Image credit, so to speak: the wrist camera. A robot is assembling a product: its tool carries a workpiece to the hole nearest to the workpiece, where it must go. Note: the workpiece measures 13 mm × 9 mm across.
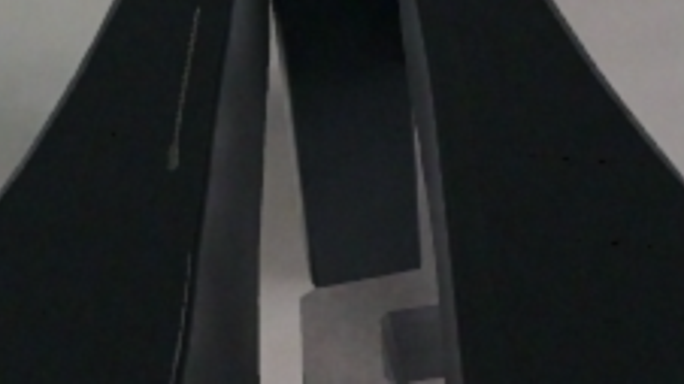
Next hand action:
Tilt the workpiece's rear end 6° to the left, pivoting on its leading end. Twist it 8° clockwise, as seen from its rear end. Shift the workpiece 0.69 cm to the right and 0.46 cm toward the viewer. Then push it straight in.
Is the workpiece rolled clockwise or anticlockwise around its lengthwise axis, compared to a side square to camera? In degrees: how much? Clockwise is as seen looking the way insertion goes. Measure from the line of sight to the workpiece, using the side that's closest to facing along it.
Anticlockwise, 8°
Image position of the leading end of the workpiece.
x=361, y=254
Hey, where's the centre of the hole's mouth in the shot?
x=442, y=339
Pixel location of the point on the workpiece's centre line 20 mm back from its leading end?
x=350, y=129
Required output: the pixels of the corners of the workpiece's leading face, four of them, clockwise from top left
x=300, y=236, x=407, y=216, x=425, y=274, x=313, y=295
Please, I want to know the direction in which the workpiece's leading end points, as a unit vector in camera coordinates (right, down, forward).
[0.09, 0.81, 0.58]
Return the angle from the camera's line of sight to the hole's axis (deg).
38°
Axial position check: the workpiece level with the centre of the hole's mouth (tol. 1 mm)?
No
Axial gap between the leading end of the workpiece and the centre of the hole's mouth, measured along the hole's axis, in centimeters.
1.23 cm
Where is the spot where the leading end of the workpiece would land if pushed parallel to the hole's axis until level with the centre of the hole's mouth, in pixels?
x=379, y=322
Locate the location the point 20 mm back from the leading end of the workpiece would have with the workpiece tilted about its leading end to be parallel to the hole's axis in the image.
x=329, y=130
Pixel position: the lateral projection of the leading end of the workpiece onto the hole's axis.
x=427, y=270
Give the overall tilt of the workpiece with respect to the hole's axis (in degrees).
7°
